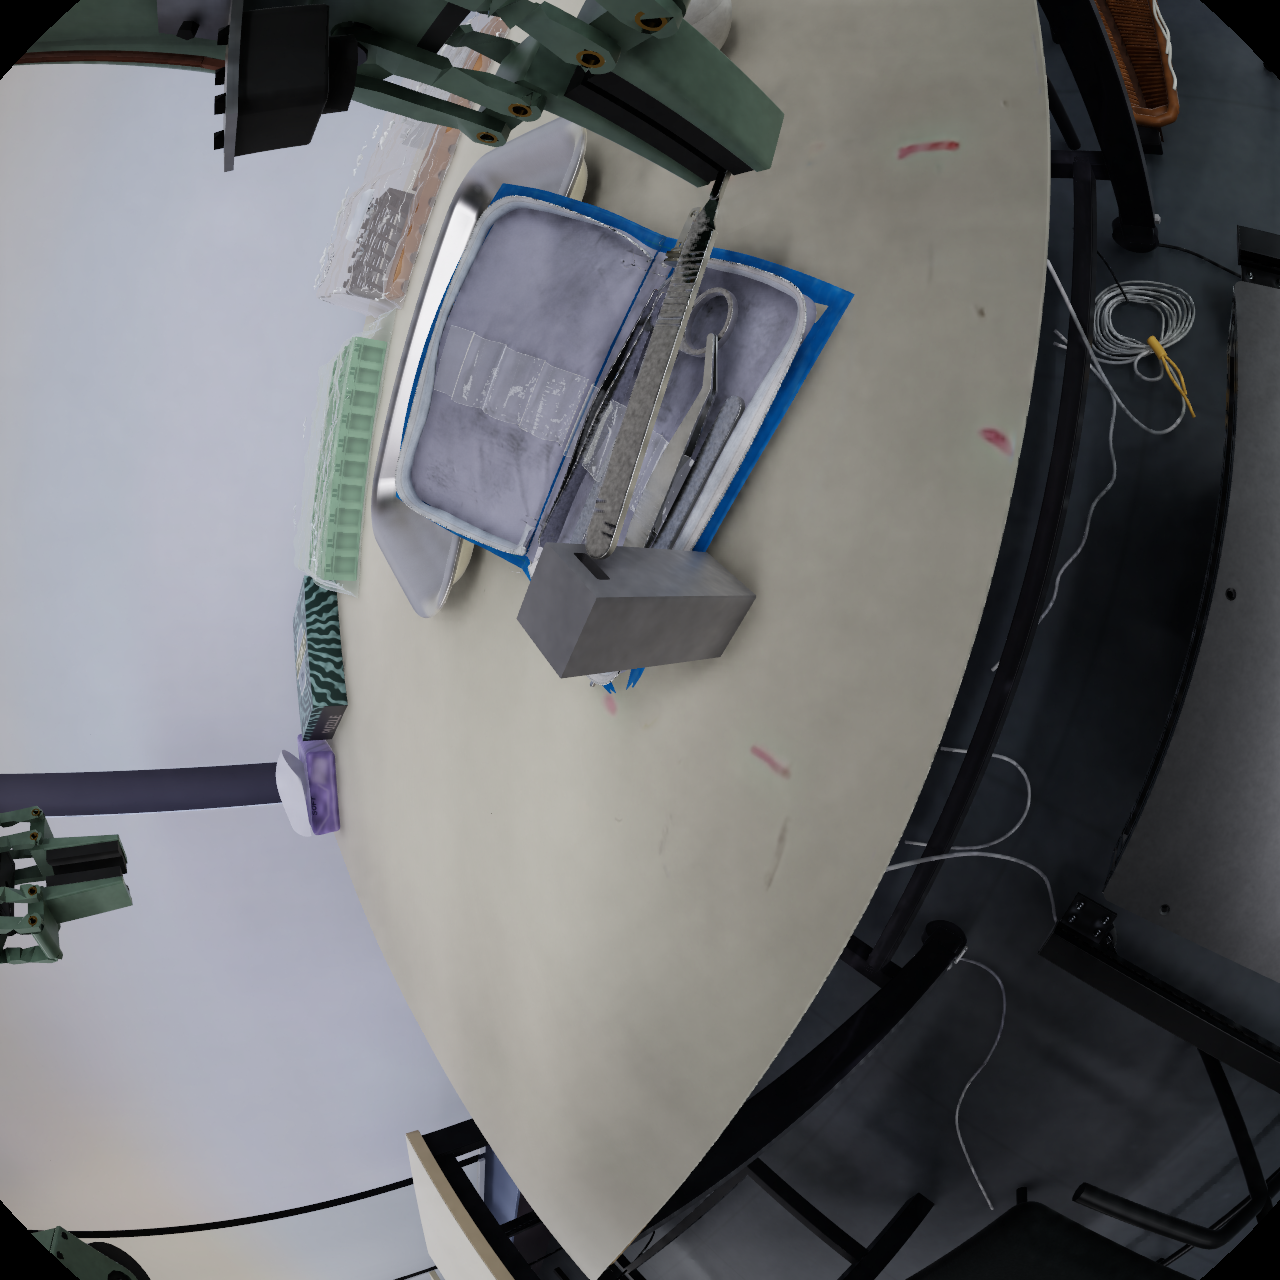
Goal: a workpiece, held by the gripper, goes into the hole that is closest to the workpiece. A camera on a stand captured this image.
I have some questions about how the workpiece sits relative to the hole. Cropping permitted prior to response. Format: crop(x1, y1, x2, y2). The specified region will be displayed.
crop(520, 430, 700, 610)
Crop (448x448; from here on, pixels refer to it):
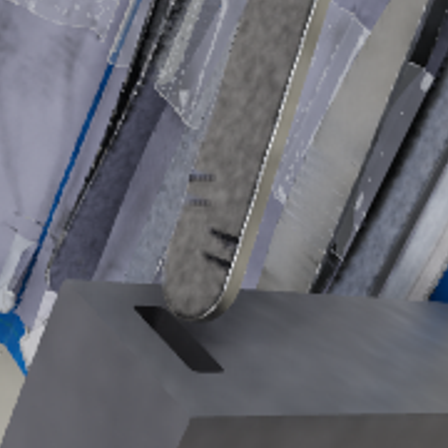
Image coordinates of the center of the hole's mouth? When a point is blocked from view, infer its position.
(178, 338)
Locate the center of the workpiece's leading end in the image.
(187, 320)
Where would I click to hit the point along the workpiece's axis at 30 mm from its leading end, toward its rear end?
(277, 31)
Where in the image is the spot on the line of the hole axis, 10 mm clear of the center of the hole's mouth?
(216, 252)
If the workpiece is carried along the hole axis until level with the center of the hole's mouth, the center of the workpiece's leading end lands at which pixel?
(179, 339)
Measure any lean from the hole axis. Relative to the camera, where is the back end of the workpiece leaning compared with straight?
Away from the camera
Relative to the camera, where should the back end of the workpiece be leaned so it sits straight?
Toward the camera
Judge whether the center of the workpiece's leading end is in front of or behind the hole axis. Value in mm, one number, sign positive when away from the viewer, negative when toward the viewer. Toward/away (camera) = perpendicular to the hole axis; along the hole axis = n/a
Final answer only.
0
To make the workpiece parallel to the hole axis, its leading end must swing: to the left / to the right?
Left
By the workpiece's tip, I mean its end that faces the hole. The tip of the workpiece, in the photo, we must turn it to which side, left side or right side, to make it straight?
left
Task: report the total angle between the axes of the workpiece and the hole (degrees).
20 degrees
